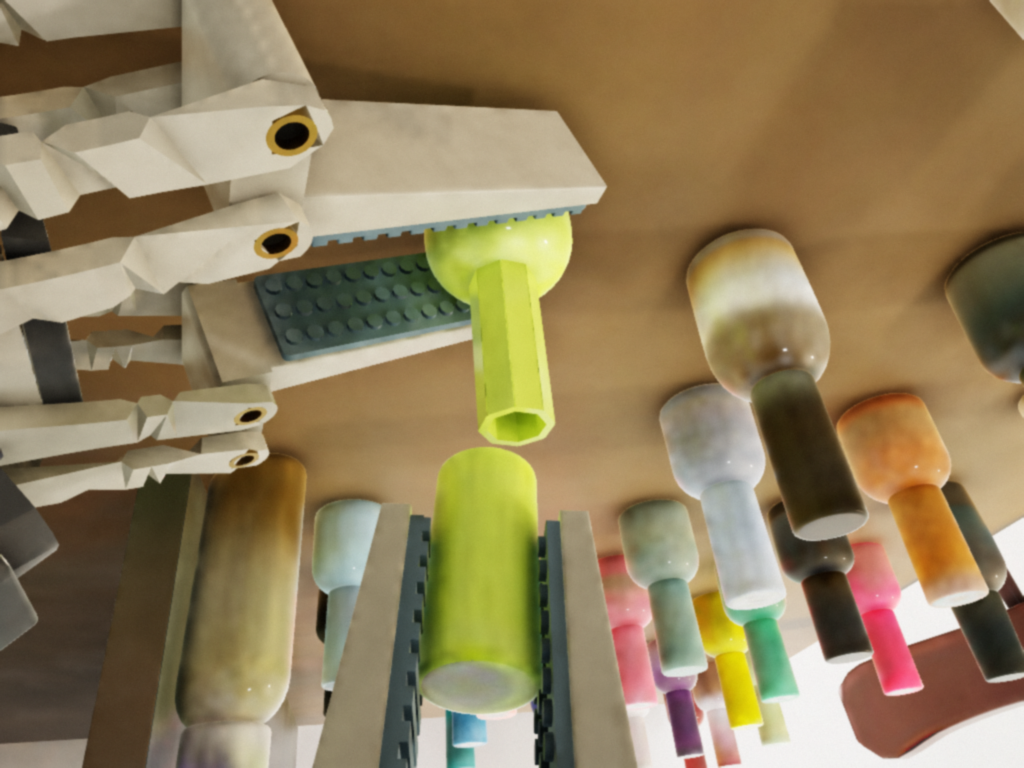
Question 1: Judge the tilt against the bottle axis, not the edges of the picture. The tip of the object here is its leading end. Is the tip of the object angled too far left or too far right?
Too far right
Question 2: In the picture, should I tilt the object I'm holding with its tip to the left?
Yes
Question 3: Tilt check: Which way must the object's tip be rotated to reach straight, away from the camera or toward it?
The tip must be rotated 13° toward the camera.
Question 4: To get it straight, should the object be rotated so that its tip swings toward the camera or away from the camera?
Toward the camera
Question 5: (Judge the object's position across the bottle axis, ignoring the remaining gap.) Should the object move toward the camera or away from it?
toward
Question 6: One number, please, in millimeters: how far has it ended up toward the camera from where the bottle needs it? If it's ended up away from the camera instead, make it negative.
-6.1 mm
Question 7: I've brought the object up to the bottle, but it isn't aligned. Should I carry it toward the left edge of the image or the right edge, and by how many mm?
The right edge, 5.8 mm
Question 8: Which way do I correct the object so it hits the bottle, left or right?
right
